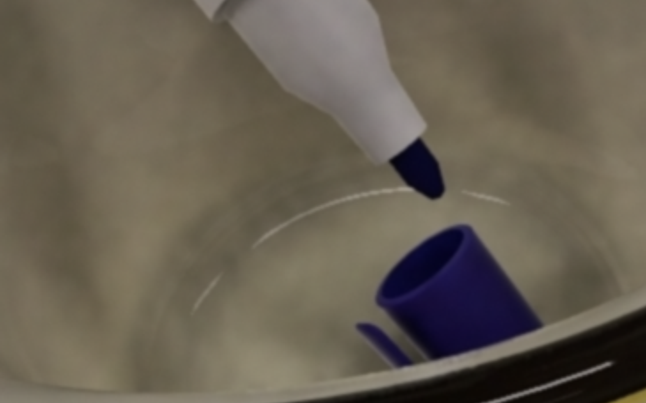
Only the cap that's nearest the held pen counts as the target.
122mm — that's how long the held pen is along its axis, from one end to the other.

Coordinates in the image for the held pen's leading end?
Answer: x=440, y=197
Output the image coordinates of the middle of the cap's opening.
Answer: x=421, y=263
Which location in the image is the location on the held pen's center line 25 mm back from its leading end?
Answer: x=295, y=6
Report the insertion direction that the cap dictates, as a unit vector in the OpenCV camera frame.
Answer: [0.59, 0.72, 0.37]
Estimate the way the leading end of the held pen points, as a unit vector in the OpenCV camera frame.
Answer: [0.58, 0.73, 0.36]
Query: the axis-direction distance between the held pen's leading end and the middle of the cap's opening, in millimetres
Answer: 7 mm
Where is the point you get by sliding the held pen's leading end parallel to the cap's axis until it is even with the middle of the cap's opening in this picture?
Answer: x=474, y=241
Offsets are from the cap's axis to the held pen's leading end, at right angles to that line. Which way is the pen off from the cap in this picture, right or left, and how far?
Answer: Right, 7 mm
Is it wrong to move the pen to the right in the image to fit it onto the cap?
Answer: Yes
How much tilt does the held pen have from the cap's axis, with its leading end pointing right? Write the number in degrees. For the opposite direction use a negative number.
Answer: 0
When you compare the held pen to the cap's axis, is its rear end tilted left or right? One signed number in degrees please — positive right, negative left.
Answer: 0
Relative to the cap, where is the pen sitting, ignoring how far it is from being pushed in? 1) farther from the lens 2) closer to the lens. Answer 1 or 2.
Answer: 2
